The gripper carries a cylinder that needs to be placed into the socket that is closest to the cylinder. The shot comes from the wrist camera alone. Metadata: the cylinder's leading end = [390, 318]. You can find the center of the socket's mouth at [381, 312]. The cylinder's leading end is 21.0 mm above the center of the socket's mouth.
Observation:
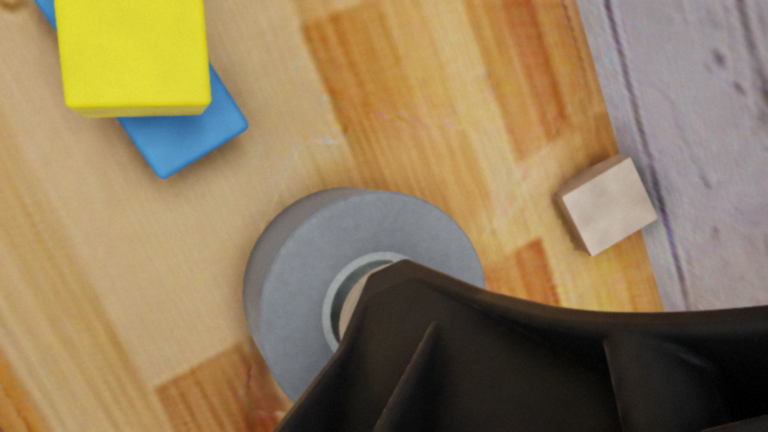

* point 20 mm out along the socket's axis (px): [406, 329]
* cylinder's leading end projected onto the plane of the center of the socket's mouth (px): [365, 301]

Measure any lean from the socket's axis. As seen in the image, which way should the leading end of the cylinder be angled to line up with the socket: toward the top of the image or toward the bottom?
bottom

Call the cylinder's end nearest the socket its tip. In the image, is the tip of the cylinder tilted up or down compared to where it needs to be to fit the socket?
up
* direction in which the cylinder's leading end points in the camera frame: [-0.48, -0.15, 0.87]

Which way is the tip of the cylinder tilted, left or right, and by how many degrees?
Left, 8.1 degrees

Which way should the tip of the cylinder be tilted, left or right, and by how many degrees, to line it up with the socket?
Right, 8.1 degrees
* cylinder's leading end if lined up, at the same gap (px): [408, 330]

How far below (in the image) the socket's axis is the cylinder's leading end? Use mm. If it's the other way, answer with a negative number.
-3.7

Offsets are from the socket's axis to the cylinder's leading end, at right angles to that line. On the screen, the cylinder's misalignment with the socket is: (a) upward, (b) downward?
(a) upward
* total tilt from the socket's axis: 9.2°
